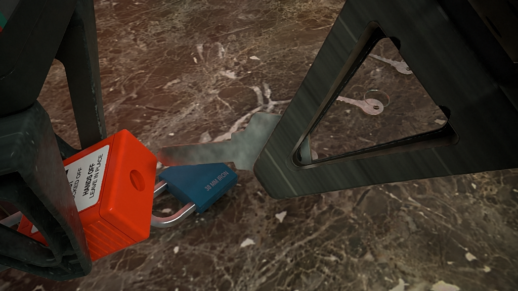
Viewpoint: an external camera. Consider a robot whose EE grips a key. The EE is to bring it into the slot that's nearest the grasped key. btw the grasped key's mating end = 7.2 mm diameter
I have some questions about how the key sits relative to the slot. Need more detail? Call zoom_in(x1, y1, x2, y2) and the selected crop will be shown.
zoom_in(90, 90, 230, 230)
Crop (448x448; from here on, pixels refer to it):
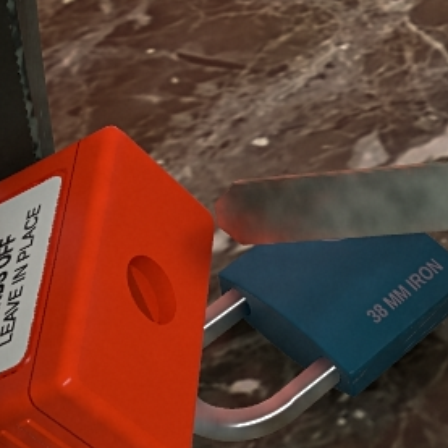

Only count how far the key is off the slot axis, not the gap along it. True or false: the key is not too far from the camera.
False

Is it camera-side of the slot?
No.

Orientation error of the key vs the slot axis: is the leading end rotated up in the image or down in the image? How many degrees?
Up, 18°

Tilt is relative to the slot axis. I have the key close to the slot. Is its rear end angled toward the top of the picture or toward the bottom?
Bottom

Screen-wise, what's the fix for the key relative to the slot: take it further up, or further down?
Take it further down on the screen.

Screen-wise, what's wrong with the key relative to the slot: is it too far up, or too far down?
It's too far up on the screen.

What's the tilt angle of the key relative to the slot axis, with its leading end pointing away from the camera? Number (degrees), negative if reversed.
4

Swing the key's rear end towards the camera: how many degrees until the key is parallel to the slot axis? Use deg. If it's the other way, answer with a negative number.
-4
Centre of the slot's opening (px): (151, 289)
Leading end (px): (219, 214)
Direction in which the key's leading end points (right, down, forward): [-0.94, 0.08, 0.34]
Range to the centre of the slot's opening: 17.8 cm
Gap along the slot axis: 9.8 mm
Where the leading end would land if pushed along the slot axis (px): (150, 247)
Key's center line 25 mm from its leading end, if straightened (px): (408, 123)
